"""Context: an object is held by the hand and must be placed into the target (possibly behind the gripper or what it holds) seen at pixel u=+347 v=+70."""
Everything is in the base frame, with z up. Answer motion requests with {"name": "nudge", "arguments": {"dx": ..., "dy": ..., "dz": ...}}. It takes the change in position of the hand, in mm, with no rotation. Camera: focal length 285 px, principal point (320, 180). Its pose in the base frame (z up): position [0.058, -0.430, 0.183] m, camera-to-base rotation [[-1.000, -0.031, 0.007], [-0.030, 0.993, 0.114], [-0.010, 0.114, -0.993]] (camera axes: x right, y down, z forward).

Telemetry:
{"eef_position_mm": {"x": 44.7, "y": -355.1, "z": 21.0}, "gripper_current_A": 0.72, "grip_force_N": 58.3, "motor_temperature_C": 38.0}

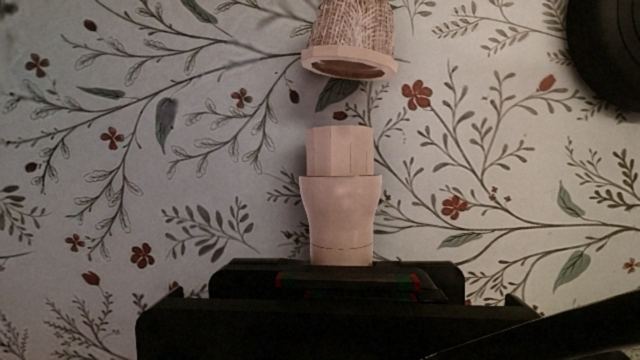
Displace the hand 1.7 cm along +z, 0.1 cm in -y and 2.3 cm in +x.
{"name": "nudge", "arguments": {"dx": 23.0, "dy": -1.0, "dz": 17.0}}
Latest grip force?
58.3 N
